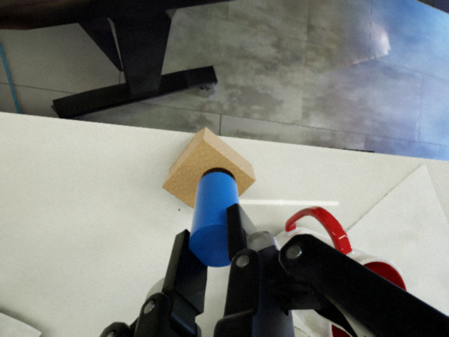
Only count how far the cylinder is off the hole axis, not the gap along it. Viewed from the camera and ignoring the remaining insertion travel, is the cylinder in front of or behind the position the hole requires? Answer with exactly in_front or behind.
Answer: in_front
